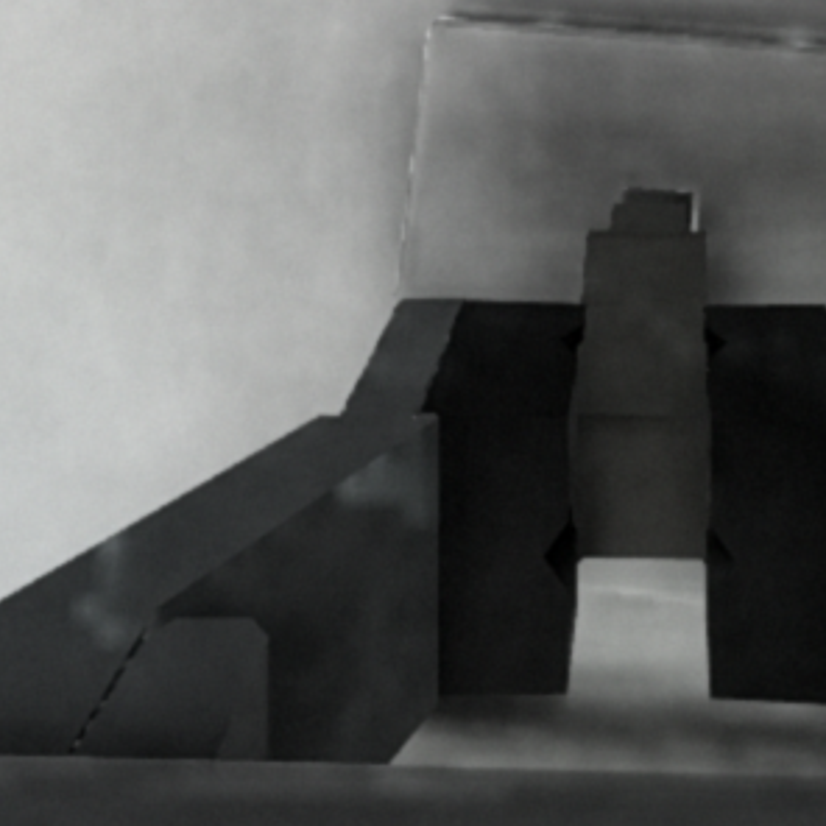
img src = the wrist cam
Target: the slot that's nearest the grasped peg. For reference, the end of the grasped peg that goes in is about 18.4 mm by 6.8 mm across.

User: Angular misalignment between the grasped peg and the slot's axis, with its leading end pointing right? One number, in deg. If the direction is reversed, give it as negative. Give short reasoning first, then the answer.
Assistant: Leading end at [650, 302]
20 mm back along its center line: [643, 435]
If it were straight, that would be at [650, 368]
The difference has a component of 7.2 px left
At about 13.56 px/mm, that's 7.2 / 13.56 = 0.5 mm
Its rear end leans asin(0.5 / 20) = 1° that way, so its leading end points right
Answer: +1

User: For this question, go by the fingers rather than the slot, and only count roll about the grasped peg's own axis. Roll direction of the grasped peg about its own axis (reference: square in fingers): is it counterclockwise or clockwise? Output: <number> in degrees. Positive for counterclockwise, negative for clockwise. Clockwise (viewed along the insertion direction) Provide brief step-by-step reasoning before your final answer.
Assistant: Across its leading end, its midline runs from [613, 302] to [686, 303]
Square in the fingers, that would run from [613, 302] to [686, 303]
So it's rolled about 0°
Answer: 0

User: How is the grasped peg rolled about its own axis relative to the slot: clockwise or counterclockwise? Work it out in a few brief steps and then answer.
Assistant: Across its leading end, its midline runs from [613, 302] to [686, 303]
Matched to the slot, that would run from [613, 299] to [686, 305]
So it's rolled about 4° counterclockwise
Answer: counterclockwise

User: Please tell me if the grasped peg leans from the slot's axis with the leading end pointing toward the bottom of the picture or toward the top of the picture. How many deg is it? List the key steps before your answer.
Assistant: Leading end at [650, 302]
20 mm back along its center line: [643, 435]
If it were straight, that would be at [650, 368]
The difference has a component of 69.4 px toward the bottom of the picture
At about 15.15 px/mm, that's 69.4 / 15.15 = 4.6 mm
Its rear end leans asin(4.6 / 20) = 13° that way, so its leading end points toward the top of the picture
Answer: up, 13 degrees

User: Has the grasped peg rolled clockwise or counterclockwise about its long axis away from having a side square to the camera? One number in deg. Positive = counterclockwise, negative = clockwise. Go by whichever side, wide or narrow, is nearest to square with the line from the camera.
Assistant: +3
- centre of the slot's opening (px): [654, 297]
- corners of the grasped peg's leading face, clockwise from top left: [613, 202], [686, 203], [687, 403], [613, 402]
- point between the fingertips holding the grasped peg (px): [645, 380]
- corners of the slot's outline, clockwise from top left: [623, 186], [699, 192], [686, 413], [606, 407]
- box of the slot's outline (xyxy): [606, 186, 699, 413]
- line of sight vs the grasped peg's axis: 26 degrees
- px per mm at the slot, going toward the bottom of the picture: 11.3
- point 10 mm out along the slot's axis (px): [654, 324]

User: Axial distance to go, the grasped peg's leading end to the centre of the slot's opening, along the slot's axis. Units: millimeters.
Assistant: Hard to tell from nearly end-on: about 0 to 10 mm. A side view would help.
